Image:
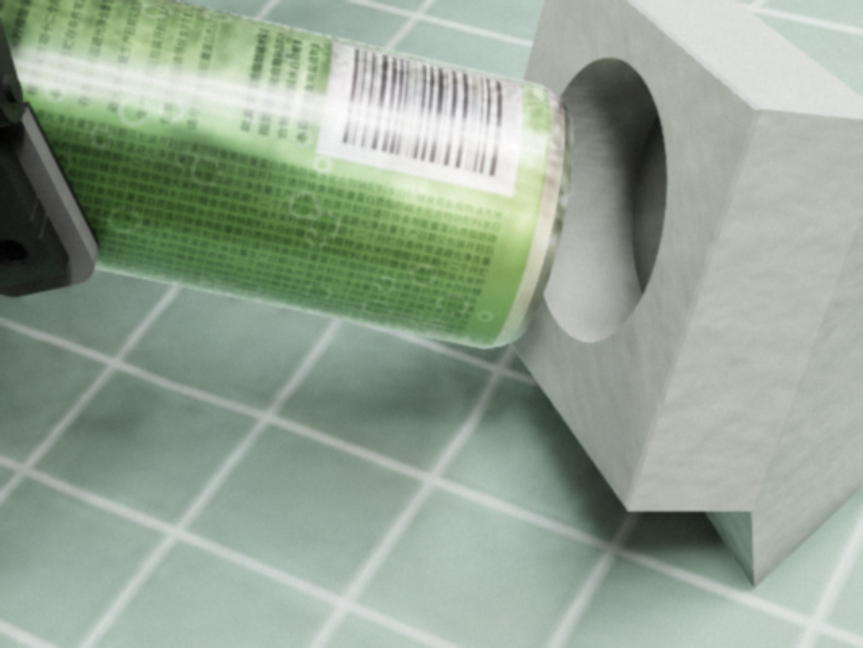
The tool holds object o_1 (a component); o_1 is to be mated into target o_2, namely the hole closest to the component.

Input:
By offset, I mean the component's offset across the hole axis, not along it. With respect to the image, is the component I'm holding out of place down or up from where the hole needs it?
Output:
down

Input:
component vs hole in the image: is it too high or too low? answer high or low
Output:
low

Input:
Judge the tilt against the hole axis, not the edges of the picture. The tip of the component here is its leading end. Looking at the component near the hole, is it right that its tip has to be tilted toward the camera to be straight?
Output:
No

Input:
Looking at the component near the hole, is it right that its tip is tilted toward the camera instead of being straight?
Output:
Yes

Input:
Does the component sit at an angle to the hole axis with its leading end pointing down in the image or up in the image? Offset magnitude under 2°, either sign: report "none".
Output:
Down

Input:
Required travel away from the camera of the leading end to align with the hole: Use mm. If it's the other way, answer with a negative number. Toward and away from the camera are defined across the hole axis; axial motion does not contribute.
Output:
-9.0
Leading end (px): [537, 222]
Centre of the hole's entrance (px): [594, 200]
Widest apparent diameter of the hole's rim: 285 px
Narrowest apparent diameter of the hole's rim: 133 px
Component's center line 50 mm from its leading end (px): [306, 172]
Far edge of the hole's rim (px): [532, 196]
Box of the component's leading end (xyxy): [502, 100, 575, 345]
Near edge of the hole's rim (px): [665, 204]
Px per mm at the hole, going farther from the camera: 2.2
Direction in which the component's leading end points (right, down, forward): [0.97, 0.20, 0.16]
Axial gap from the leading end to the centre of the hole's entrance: 8.4 mm
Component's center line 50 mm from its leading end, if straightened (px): [313, 206]
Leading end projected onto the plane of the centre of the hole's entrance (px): [572, 225]
